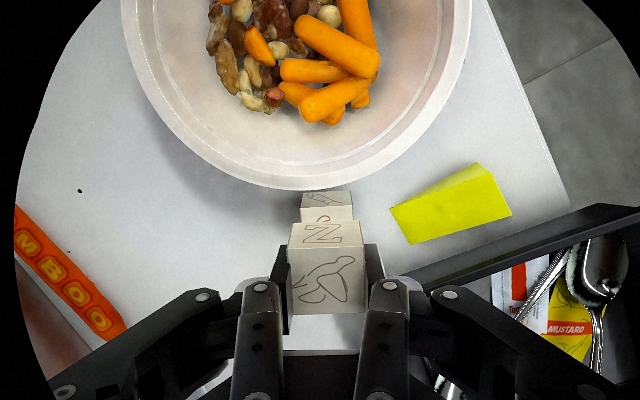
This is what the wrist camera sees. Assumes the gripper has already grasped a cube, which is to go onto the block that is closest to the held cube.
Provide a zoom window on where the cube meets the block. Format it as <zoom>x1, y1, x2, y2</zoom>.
<zoom>230, 80, 420, 270</zoom>
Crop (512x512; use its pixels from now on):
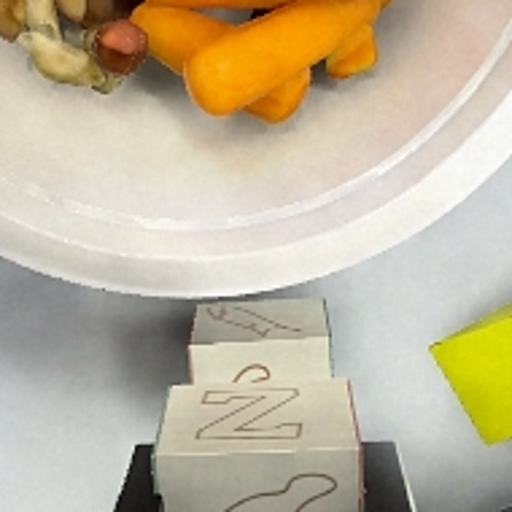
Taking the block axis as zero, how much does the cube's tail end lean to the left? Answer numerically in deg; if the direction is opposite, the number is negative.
0
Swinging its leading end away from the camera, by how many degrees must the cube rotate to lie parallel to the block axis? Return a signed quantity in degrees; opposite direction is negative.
0
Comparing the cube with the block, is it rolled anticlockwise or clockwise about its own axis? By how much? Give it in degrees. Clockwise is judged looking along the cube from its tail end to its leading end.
1 degree clockwise
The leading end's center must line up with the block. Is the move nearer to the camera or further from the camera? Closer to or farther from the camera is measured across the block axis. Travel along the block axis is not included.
further
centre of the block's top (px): (263, 405)
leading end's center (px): (262, 461)
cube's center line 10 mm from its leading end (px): (262, 486)
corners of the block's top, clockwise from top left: (186, 344), (332, 335), (338, 465), (197, 472)
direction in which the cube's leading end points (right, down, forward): [0.02, -0.30, 0.95]
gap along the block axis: 48 mm
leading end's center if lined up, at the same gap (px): (262, 509)
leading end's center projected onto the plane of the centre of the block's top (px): (264, 365)
